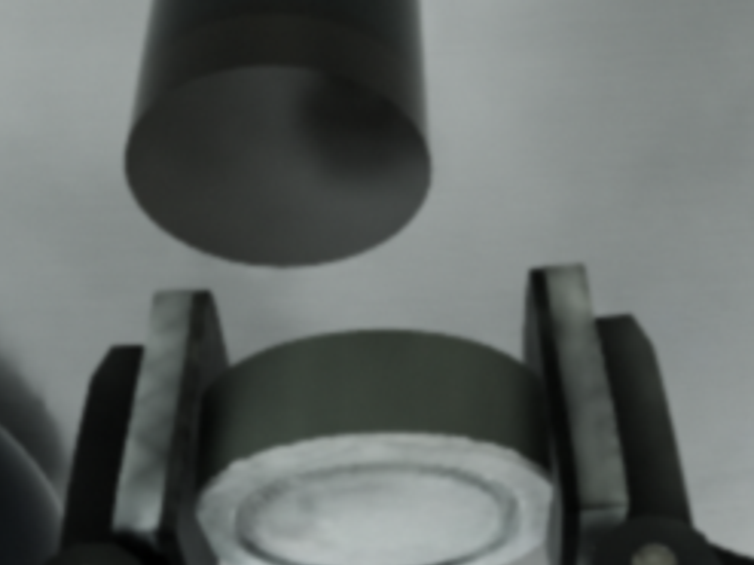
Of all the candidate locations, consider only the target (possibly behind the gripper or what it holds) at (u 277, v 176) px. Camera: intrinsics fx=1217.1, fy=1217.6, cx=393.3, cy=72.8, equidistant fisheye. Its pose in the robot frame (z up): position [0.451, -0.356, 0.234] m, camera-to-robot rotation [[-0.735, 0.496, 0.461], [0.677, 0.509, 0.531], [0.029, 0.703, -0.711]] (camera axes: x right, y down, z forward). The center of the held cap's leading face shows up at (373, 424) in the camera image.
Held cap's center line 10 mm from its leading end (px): (376, 502)
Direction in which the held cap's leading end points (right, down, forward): [-0.05, -0.71, 0.70]
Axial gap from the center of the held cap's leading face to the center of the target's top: 34.9 mm
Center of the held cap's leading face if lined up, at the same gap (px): (268, 412)
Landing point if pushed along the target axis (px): (368, 190)

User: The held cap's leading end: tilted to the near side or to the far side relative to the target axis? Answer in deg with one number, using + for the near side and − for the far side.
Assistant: 0

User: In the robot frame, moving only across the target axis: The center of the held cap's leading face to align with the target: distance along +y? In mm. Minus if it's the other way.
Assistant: -10.2

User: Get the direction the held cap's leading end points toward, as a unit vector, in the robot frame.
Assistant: [0.01, -0.02, -1.00]

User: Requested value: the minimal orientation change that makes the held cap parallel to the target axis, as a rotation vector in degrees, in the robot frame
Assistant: [1, 0, 0]

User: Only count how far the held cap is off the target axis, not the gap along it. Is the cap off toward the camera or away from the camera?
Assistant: away from the camera

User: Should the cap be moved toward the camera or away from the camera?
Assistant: toward the camera

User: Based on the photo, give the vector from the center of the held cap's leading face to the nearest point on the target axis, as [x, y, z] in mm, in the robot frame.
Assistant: [6.5, -10.2, 0.0]
